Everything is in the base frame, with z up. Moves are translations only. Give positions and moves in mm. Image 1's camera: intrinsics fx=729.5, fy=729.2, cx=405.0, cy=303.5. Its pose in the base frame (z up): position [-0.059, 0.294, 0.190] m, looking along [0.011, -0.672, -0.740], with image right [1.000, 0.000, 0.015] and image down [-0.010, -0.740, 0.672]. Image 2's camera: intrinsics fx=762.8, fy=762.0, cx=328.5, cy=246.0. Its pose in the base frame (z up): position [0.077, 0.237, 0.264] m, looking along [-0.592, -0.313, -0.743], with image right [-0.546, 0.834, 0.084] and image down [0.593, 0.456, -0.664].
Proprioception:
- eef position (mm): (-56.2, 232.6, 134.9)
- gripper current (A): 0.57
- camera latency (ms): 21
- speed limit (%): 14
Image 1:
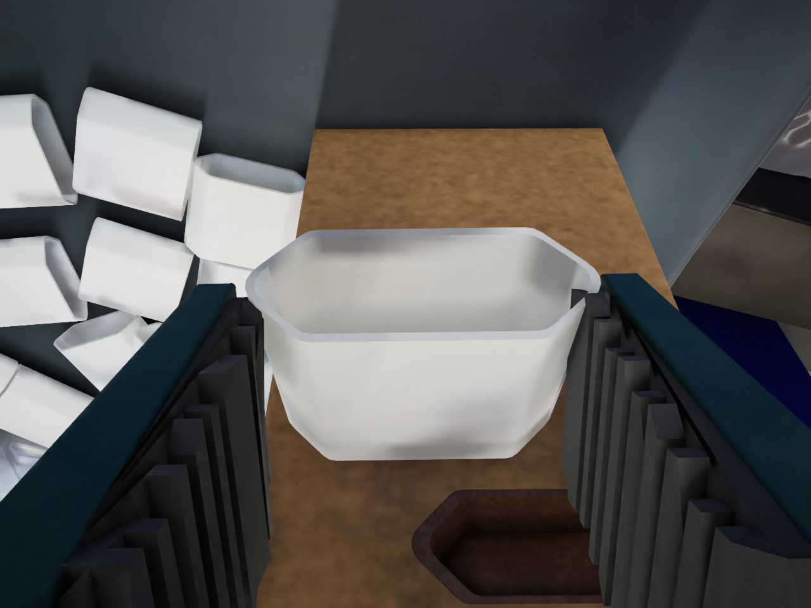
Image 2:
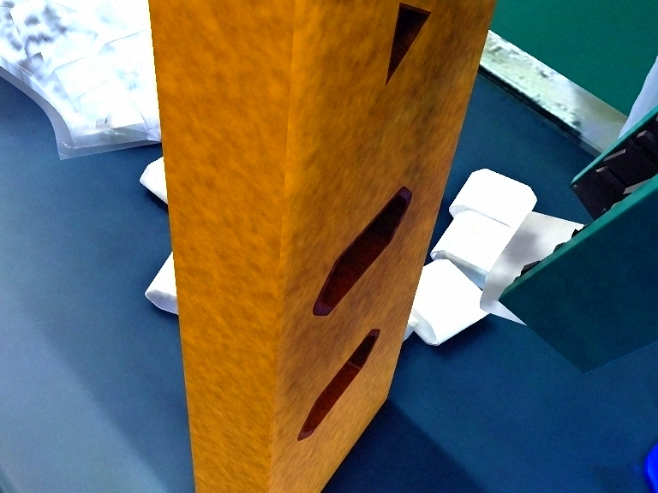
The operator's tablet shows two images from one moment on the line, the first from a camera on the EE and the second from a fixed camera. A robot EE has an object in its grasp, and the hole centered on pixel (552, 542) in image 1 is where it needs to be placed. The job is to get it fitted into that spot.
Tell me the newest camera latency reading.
21 ms
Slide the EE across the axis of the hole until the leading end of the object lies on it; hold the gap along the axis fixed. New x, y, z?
(-34.7, 232.6, 138.1)
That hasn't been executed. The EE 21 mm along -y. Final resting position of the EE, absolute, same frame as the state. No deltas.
(-56.2, 211.6, 134.9)
